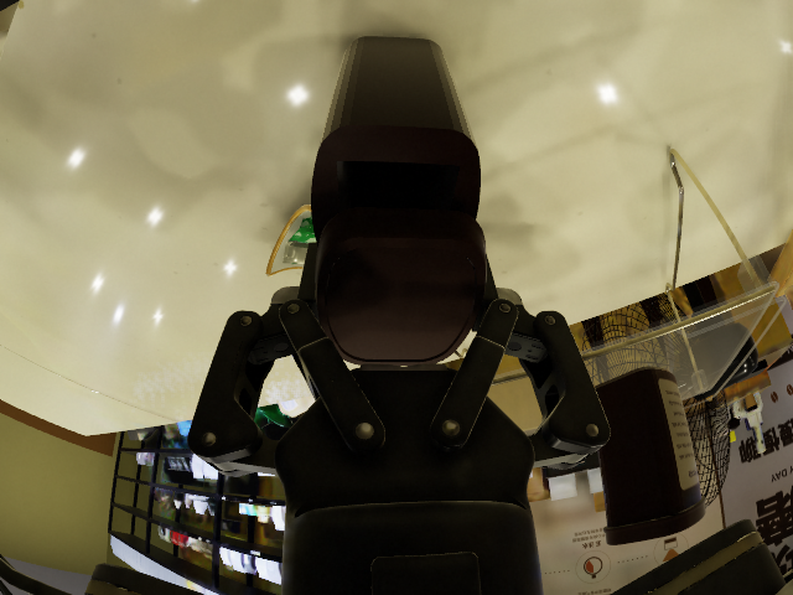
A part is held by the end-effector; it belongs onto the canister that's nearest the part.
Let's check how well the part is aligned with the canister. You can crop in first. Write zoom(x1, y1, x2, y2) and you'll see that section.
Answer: zoom(260, 0, 660, 400)
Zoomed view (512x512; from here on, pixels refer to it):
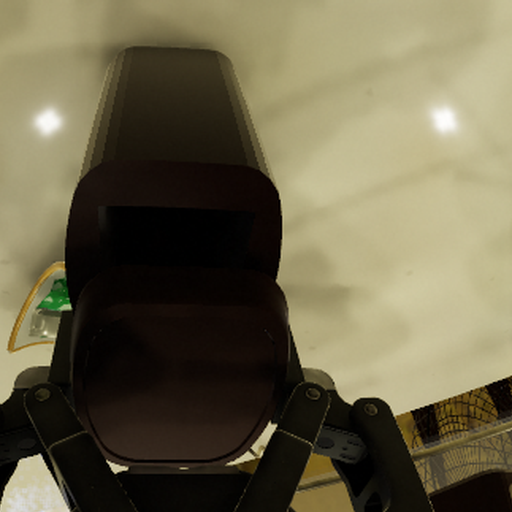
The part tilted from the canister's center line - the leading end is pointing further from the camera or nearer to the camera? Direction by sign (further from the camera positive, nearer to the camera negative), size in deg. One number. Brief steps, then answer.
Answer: Leading end at [176, 375]
10 mm back along its center line: [177, 399]
If it were straight, that would be at [177, 400]
The difference has a component of 0.8 px nearer to the camera
At about 1.54 px/mm, that's 0.8 / 1.54 = 0.5 mm
Its back end leans asin(0.5 / 10) = 3° that way, so its leading end points further from the camera
Answer: 3
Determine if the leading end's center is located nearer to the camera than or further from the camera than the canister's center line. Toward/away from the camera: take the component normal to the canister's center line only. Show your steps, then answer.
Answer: Leading end at [176, 375], canister at [171, 289]
Gap along the axis ≈ 13.1 mm
Pushed straight on, it lands at [175, 345]
Its miss has a component of 55.8 px further from the camera
Scale that way ≈ 1.94 px/mm
Offset = 55.8 / 1.94 = 28.8 mm
Answer: further
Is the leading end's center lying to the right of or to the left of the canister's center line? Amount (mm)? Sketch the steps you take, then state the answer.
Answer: Leading end at [176, 375], canister at [171, 289]
Gap along the axis ≈ 13.1 mm
Pushed straight on, it lands at [175, 345]
Its miss has a component of 3.6 px to the right
Scale that way ≈ 2.99 px/mm
Offset = 3.6 / 2.99 = 1.2 mm
Answer: right, 1.2 mm
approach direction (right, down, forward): [-0.02, -0.84, 0.55]
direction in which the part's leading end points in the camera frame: [-0.03, -0.81, 0.59]
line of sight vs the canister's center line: 46°
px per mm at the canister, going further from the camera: 2.2
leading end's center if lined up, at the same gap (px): [171, 321]
